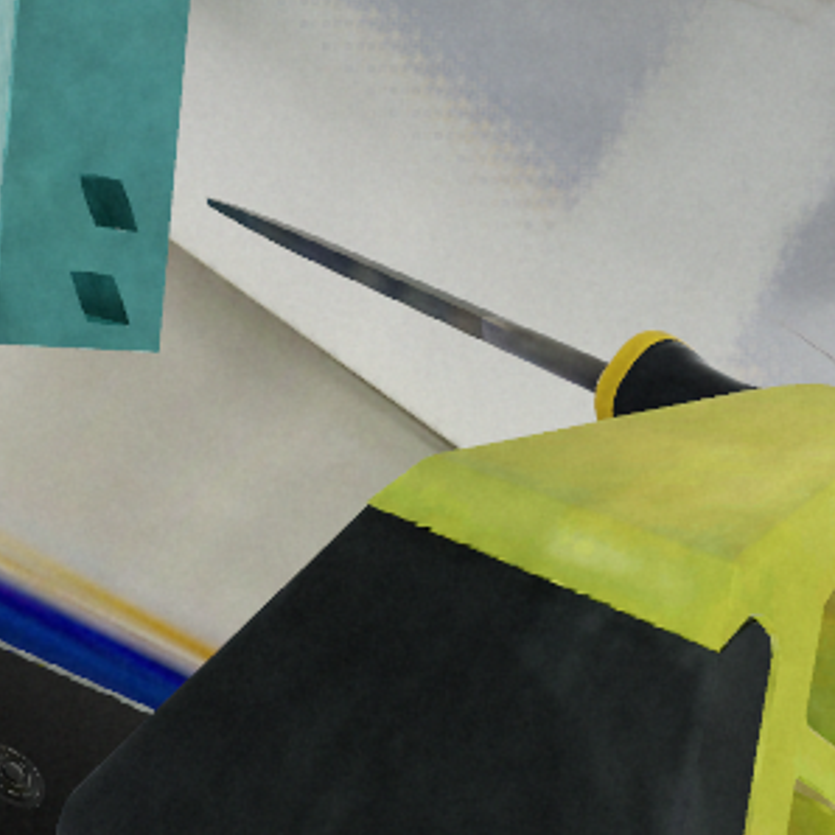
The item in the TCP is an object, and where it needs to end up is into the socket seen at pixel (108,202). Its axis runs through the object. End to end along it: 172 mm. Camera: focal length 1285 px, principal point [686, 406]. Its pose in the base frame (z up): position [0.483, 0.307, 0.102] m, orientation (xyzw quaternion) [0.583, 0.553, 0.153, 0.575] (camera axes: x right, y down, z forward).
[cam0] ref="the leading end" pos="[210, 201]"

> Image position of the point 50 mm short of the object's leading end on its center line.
[355, 267]
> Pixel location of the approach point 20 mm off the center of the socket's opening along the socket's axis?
[156, 208]
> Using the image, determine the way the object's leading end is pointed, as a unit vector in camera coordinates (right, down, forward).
[-0.67, -0.30, 0.68]
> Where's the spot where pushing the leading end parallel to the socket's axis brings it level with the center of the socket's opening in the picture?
[148, 195]
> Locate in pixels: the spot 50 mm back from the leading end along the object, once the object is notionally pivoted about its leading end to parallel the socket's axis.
[371, 216]
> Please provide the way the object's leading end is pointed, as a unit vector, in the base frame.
[0.19, -0.97, -0.14]
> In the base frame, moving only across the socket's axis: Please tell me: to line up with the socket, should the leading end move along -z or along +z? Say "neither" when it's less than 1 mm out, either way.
+z
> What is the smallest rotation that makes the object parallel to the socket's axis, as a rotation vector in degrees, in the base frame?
[-8, -2, 3]
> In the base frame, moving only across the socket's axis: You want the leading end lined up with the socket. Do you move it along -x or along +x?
-x
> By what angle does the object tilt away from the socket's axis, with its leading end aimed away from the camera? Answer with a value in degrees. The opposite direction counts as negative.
2
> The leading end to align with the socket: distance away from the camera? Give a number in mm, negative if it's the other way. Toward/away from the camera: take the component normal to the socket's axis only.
-7.1
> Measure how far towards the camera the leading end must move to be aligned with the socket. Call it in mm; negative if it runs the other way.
7.1
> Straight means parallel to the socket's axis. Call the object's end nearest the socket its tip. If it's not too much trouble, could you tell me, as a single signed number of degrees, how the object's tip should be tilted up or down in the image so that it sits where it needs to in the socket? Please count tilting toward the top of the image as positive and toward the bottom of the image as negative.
-9°
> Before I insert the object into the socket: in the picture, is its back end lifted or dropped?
Dropped
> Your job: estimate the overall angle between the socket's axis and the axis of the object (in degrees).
9 degrees
